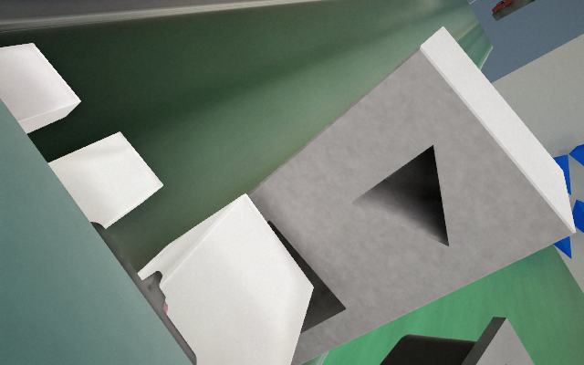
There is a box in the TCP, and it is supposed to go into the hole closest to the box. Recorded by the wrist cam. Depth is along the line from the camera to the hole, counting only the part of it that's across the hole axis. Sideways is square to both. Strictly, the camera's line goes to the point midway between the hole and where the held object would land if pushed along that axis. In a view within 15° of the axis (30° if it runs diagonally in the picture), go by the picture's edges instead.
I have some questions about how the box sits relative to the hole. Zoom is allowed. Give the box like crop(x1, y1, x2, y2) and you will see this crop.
crop(120, 75, 410, 365)
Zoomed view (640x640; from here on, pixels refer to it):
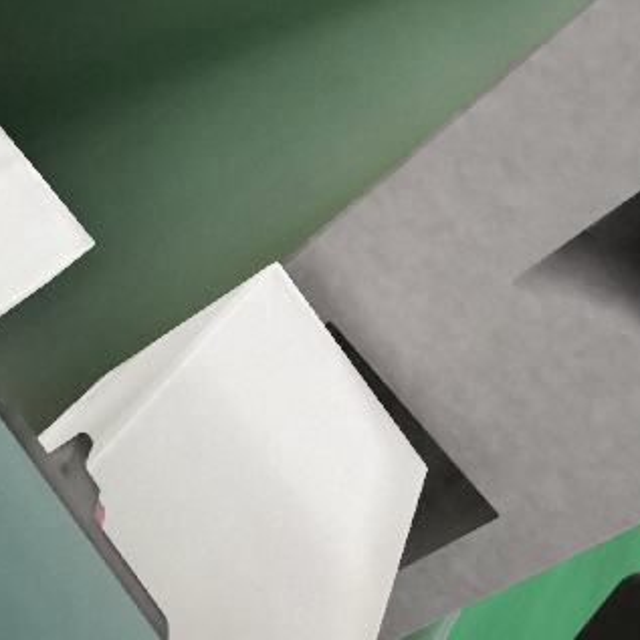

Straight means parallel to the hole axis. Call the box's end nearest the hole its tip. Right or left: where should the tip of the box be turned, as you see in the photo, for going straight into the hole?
right

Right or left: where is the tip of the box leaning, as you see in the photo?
left

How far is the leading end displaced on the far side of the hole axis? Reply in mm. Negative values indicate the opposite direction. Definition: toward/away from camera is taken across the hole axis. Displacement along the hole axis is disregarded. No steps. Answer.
-5.6

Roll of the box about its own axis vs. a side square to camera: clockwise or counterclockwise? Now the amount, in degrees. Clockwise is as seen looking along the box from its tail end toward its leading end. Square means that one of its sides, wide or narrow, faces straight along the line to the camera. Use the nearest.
Clockwise, 23°

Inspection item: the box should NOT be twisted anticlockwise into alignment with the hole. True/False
False

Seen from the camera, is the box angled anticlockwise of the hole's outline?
No

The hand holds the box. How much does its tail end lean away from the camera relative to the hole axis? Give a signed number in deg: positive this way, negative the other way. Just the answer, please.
-14

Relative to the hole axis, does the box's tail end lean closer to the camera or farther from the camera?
Closer

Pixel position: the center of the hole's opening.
(341,466)

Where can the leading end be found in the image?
(263,421)

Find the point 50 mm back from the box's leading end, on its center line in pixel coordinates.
(165,569)

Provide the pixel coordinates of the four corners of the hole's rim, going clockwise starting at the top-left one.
(199,421), (330,320), (500,516), (352,595)

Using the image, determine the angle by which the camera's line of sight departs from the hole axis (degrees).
44°

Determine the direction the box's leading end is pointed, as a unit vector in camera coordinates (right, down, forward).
[0.19, -0.28, 0.94]

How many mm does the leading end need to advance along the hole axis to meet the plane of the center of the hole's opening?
10.1 mm

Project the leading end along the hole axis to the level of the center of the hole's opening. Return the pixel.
(288,394)

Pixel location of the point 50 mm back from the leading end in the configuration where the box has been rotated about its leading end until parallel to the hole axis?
(105,593)

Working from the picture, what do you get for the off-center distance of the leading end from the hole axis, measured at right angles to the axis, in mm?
18.5 mm
